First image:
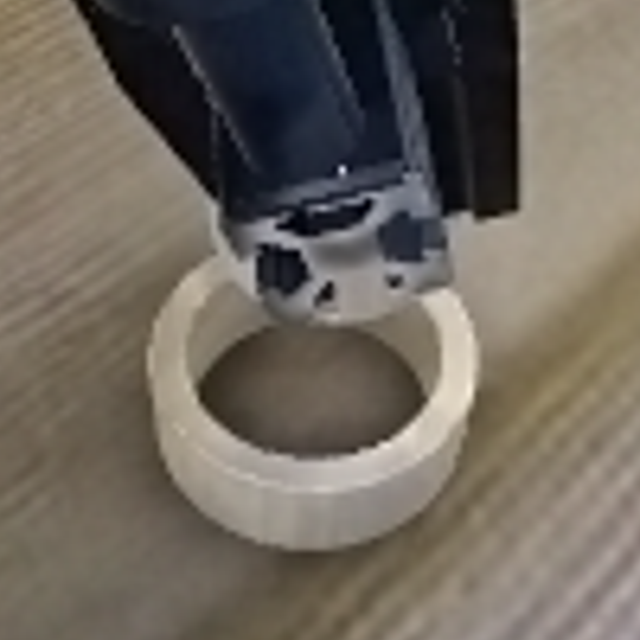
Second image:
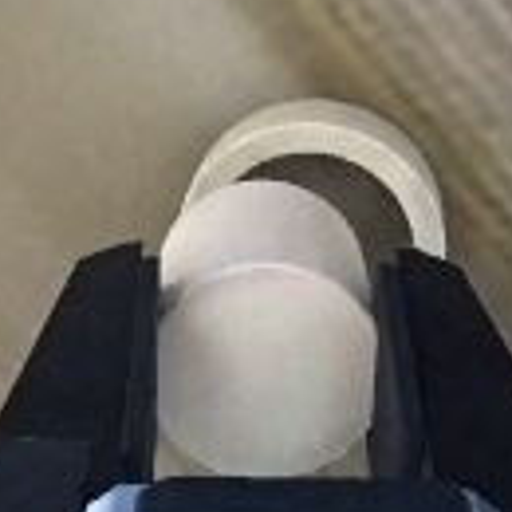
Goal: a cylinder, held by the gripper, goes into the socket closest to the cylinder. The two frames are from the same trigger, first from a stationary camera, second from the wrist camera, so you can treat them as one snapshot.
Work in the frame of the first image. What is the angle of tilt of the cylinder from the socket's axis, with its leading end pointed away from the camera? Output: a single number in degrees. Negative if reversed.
6.8
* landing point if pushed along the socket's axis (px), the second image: [271, 237]
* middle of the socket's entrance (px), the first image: [313, 346]
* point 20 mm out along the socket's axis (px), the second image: [299, 307]
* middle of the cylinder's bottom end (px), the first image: [333, 219]
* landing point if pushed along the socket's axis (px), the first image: [329, 309]
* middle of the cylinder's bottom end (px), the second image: [260, 278]
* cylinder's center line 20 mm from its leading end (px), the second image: [263, 338]

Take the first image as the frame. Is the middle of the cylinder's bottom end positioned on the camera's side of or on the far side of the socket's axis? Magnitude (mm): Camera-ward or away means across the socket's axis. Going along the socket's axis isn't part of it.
6 mm to the far side

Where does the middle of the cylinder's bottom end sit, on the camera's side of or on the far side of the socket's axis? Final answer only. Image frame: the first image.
far side
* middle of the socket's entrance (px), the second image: [308, 255]
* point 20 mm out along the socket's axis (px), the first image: [316, 236]
